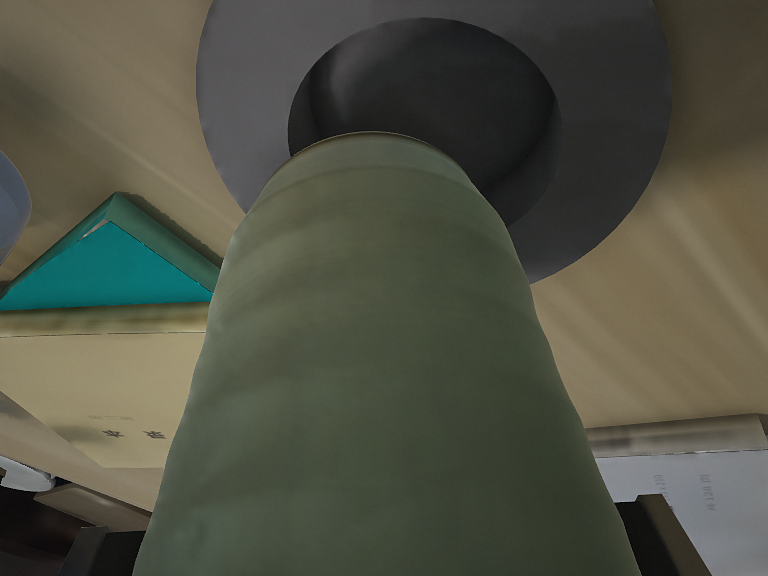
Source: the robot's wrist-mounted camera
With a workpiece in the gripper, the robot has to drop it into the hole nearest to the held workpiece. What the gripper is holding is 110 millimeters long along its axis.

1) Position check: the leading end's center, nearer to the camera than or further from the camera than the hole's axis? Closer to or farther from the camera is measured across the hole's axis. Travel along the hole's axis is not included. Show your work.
Leading end at [366, 221], hole at [419, 155]
Gap along the axis ≈ 10.5 mm
Pushed straight in, it lands at [372, 198]
Its miss has a component of 52.2 px further from the camera
Scale that way ≈ 2.82 px/mm
Offset = 52.2 / 2.82 = 18.5 mm
So: further

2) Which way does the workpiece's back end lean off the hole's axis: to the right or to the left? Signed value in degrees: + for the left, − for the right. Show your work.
Leading end at [366, 221]
50 mm back along its center line: [374, 366]
If it were straight, that would be at [331, 366]
The difference has a component of 42.0 px to the right
At about 4.43 px/mm, that's 42.0 / 4.43 = 9.5 mm
Its back end leans asin(9.5 / 50) = 11° that way, so its leading end points to the left
So: -11

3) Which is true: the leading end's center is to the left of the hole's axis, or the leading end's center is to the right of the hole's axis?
left

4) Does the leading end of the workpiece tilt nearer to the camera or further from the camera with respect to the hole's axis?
further

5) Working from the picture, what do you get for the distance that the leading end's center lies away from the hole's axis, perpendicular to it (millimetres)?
21.5 mm
